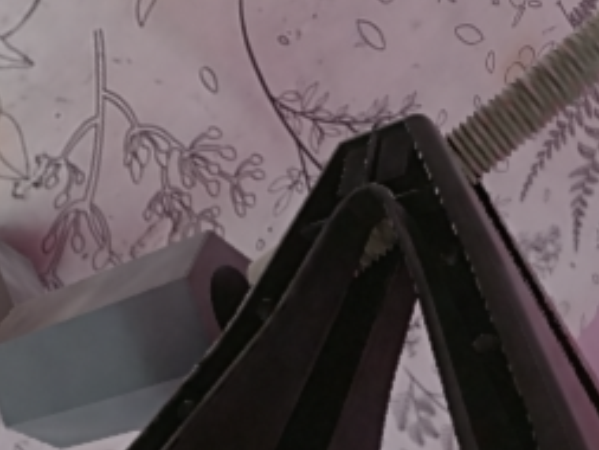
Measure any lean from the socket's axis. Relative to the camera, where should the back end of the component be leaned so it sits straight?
Toward the camera
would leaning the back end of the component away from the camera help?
no
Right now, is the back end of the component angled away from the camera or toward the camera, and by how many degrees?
Away from the camera, 8 degrees
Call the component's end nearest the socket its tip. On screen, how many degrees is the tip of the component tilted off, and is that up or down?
17°, down
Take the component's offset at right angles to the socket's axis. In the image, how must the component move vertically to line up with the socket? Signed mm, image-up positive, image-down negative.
+0.7 mm
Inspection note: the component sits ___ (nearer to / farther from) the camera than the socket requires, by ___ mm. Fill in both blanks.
Nearer to, 8.7 mm
